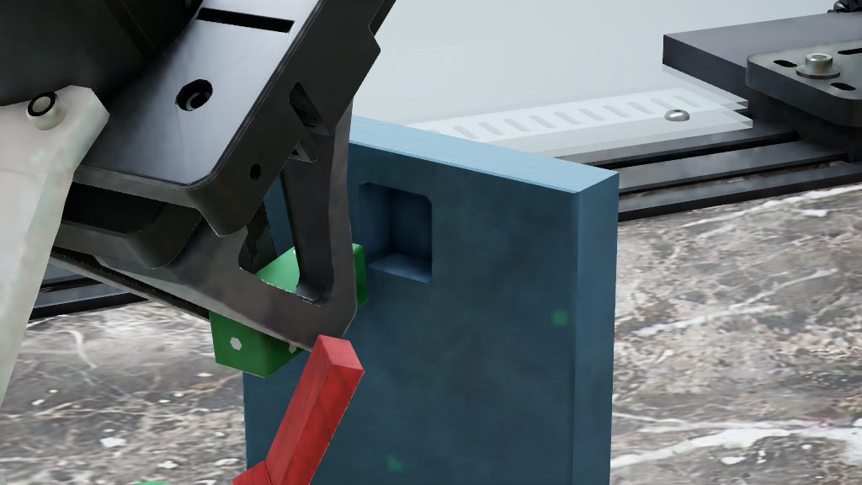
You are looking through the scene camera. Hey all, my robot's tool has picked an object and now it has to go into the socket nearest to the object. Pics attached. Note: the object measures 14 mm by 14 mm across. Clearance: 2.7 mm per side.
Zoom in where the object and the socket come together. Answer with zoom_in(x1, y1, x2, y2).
zoom_in(110, 70, 430, 390)
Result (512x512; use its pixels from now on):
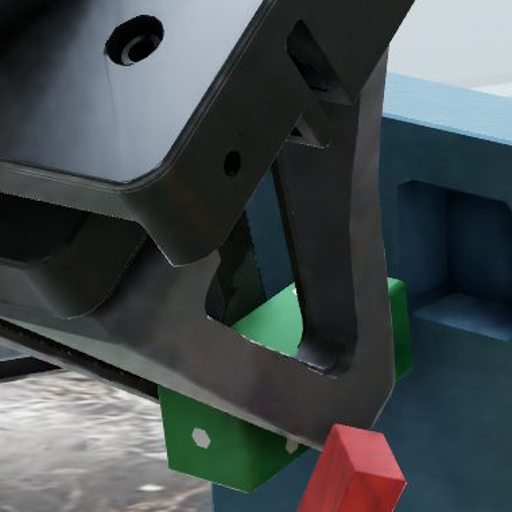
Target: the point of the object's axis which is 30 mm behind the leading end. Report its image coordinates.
(230, 416)
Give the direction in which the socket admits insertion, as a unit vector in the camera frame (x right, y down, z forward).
[0.60, -0.28, 0.75]
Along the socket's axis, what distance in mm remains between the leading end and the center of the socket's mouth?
7 mm
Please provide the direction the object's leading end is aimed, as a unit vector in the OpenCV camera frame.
[0.55, -0.42, 0.73]
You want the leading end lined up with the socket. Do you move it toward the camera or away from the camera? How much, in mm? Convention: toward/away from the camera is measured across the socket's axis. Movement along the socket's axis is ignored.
toward, 11 mm
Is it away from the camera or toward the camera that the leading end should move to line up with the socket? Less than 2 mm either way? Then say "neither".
toward
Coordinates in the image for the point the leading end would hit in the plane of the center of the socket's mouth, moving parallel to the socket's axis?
(404, 298)
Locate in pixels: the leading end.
(370, 314)
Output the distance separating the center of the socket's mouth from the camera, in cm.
39.2 cm
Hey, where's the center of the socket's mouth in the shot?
(455, 259)
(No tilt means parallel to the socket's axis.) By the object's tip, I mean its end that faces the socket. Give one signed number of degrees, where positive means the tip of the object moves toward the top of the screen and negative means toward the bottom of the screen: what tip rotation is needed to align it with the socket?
-8
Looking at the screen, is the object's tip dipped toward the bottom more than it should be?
No
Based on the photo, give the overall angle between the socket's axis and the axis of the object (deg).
8°
